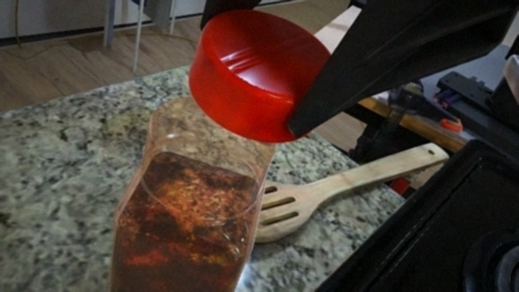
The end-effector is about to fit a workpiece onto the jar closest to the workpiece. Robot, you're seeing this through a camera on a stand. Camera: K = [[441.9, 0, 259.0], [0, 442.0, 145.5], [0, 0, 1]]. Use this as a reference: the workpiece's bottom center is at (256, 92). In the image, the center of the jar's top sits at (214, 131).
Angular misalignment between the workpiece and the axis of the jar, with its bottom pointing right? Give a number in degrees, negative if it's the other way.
-4

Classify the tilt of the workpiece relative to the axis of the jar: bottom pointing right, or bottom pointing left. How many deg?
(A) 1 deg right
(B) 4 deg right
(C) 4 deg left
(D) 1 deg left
C

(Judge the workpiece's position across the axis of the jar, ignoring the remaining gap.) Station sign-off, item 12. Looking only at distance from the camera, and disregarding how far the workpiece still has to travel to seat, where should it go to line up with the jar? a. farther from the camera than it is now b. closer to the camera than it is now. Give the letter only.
b

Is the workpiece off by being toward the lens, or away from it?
Away from the lens, 19.5 mm.

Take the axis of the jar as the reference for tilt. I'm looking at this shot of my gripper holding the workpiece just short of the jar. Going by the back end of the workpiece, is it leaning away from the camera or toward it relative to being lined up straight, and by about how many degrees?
Toward the camera, 7°

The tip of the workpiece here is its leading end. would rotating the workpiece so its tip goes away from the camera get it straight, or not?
no

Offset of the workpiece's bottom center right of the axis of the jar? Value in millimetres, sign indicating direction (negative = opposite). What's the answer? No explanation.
+11.6

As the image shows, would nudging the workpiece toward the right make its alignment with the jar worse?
Yes

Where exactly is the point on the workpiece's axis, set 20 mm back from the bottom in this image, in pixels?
(272, 54)

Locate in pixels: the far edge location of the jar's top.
(225, 98)

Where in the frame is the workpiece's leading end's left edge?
(190, 68)

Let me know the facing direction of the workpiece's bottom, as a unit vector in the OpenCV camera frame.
[-0.31, 0.65, 0.69]

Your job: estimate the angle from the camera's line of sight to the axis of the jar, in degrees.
53 deg

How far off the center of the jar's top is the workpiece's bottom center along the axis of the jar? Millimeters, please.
11.3 mm

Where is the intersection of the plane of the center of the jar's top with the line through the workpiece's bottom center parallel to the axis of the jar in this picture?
(249, 113)

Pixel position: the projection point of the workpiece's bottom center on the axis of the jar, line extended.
(220, 108)
